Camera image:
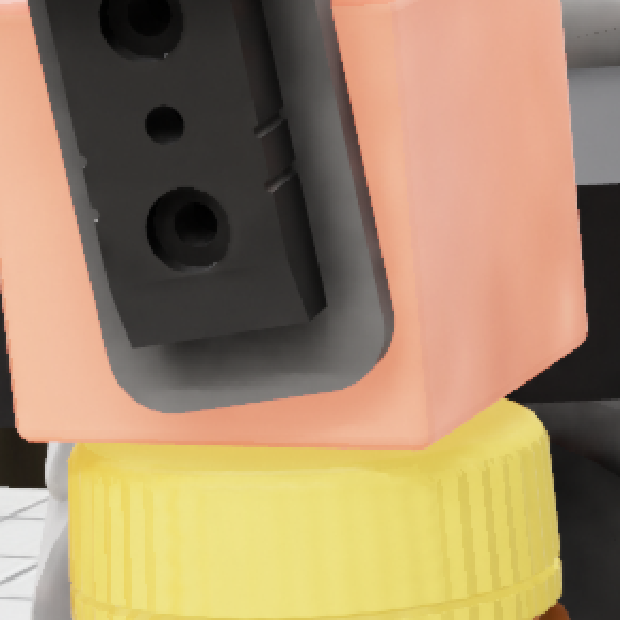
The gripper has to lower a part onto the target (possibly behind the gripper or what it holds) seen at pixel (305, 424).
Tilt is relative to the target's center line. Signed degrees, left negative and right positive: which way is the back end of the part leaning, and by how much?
-2°

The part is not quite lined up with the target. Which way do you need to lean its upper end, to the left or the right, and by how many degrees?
To the right, 2°

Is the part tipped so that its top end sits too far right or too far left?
left

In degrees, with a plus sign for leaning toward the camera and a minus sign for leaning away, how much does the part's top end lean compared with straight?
+3°
